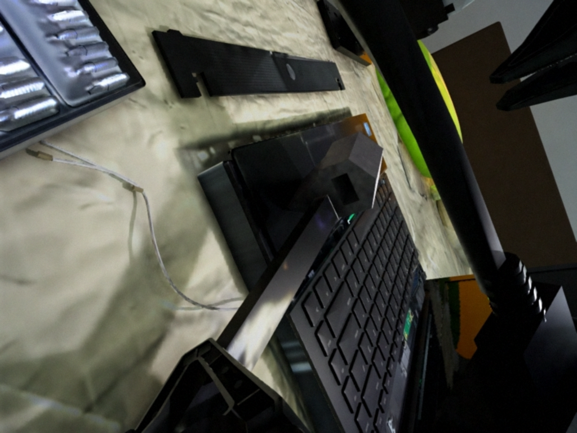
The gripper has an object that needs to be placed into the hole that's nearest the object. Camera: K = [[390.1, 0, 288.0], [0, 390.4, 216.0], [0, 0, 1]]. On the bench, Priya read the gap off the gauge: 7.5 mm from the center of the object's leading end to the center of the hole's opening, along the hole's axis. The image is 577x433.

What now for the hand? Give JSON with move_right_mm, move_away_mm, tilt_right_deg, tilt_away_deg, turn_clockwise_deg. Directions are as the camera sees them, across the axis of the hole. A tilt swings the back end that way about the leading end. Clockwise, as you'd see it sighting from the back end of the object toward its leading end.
{"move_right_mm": 5.7, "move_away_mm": -10.8, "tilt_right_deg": 7, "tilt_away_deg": -9, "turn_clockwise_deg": -1}
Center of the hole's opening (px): (345, 189)
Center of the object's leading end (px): (327, 208)
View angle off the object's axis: 41°
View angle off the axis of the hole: 28°
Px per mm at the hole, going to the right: 1.8
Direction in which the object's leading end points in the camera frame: [0.42, -0.58, 0.70]
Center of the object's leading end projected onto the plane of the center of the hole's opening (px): (329, 201)
